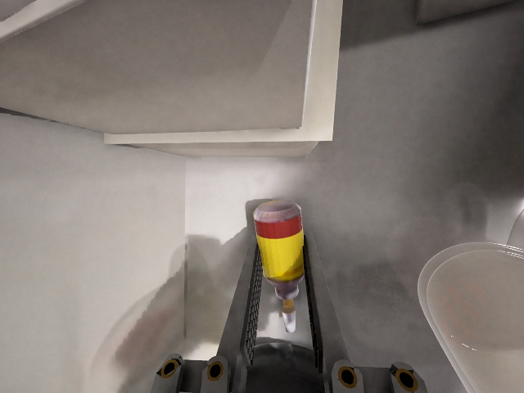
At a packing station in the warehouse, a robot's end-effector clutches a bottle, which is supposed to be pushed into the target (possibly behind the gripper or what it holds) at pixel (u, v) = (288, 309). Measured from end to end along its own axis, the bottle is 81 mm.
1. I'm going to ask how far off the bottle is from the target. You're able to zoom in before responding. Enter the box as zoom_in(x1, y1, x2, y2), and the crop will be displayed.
zoom_in(220, 250, 320, 350)
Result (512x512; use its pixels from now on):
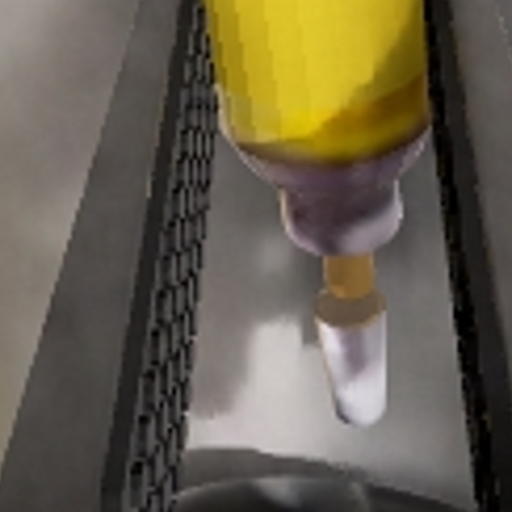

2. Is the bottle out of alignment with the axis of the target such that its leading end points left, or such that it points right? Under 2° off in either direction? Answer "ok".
ok

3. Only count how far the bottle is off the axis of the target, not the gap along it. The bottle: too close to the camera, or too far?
Too far

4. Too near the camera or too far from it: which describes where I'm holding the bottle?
Too far from it.

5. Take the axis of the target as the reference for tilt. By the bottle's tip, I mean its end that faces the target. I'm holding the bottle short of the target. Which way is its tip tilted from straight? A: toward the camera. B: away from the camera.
B

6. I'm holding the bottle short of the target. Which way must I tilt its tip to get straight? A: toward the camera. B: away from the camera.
A
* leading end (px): (350, 280)
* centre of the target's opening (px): (348, 304)
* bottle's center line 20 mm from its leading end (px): (336, 165)
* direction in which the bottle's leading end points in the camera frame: [0.14, 0.96, 0.23]
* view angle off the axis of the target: 54°
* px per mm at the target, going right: 6.8

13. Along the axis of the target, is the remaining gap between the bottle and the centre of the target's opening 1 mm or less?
yes
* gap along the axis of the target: 1 mm
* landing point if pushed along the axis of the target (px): (351, 285)
